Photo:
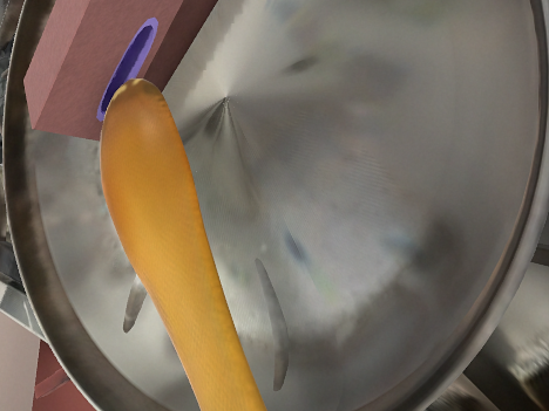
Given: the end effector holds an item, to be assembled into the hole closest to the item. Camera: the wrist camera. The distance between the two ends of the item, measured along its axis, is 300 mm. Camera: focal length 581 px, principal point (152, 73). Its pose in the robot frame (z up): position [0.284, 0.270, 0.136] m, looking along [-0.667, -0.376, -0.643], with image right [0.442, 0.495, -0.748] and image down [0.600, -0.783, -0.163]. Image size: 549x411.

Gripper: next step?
Move the item 8 mm to the right and 4 mm toward the viewer. Then push it straight in.
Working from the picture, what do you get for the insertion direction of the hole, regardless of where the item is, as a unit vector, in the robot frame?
[-0.98, 0.00, -0.21]
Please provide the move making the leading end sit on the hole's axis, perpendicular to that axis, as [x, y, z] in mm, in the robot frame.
[0.6, 8.8, -3.0]
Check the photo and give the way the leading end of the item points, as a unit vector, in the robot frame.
[-0.98, 0.01, -0.20]
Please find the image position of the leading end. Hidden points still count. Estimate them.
(113, 100)
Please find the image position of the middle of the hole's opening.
(126, 71)
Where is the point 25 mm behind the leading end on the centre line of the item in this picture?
(130, 144)
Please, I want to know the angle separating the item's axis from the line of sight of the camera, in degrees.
40
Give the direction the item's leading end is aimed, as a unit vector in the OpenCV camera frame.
[-0.28, -0.56, 0.78]
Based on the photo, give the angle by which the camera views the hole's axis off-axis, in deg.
37
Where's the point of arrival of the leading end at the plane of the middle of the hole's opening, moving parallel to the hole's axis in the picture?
(109, 87)
